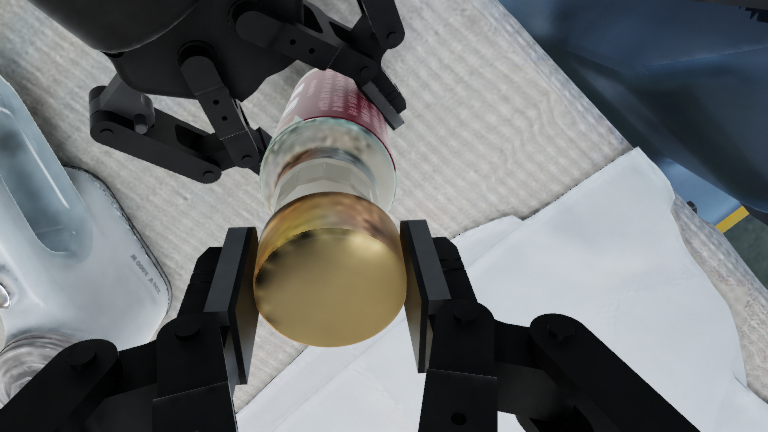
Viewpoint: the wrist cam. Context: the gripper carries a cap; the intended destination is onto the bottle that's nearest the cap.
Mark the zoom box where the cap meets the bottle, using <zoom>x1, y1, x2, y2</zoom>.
<zoom>200, 120, 470, 390</zoom>
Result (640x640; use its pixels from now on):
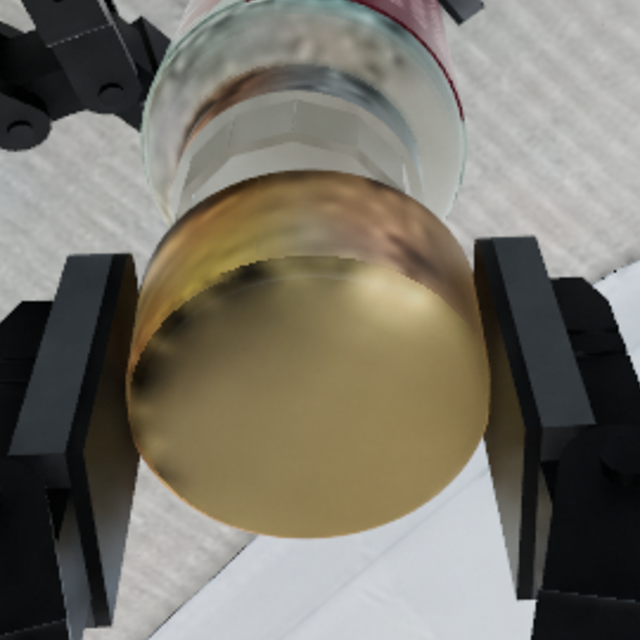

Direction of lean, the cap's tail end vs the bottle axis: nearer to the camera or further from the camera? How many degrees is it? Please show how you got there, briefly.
If it were straight, the cap would be seen about 28° from end-on
It's seen about 36° from end-on
Its tail end leans 36 - 28 = 8° further from the camera, so its leading end points nearer to the camera
Answer: Further, 8°

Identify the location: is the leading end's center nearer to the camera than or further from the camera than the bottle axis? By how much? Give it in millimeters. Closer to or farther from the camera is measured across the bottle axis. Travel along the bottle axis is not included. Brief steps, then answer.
Leading end at x=310, y=313, bottle at x=294, y=249
Gap along the axis ≈ 26.0 mm
Pushed straight on, it lands at x=314, y=225
Its miss has a component of 25.5 px nearer to the camera
Scale that way ≈ 6.53 px/mm
Offset = 25.5 / 6.53 = 3.9 mm
Answer: Nearer, 3.9 mm

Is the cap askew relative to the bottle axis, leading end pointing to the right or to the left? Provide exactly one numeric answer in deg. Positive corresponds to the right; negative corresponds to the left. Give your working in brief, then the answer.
Leading end at x=310, y=313
10 mm back along its center line: x=310, y=365
If it were straight, that would be at x=308, y=355
The difference has a component of 3.3 px to the right
At about 8.79 px/mm, that's 3.3 / 8.79 = 0.4 mm
Its tail end leans asin(0.4 / 10) = 2° that way, so its leading end points to the left
Answer: -2

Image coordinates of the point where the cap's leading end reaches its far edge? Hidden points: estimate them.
x=299, y=441

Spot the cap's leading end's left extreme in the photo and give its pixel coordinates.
x=138, y=306

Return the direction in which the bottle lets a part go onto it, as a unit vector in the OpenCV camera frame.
[-0.06, -0.41, 0.91]

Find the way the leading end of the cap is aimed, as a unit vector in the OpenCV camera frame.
[-0.08, -0.53, 0.84]
